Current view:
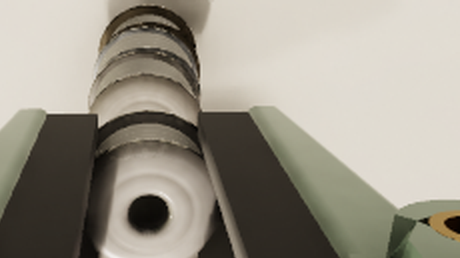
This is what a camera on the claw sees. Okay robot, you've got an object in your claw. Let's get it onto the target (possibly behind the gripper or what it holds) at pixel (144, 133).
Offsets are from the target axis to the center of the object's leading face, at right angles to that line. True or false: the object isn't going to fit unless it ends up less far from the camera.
False
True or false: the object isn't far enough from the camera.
True
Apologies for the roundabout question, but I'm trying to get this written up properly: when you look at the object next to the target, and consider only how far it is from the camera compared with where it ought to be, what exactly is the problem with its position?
It's too close to the camera
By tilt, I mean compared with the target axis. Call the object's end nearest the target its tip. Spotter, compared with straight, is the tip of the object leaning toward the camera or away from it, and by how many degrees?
Away from the camera, 4.3°
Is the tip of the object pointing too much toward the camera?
No
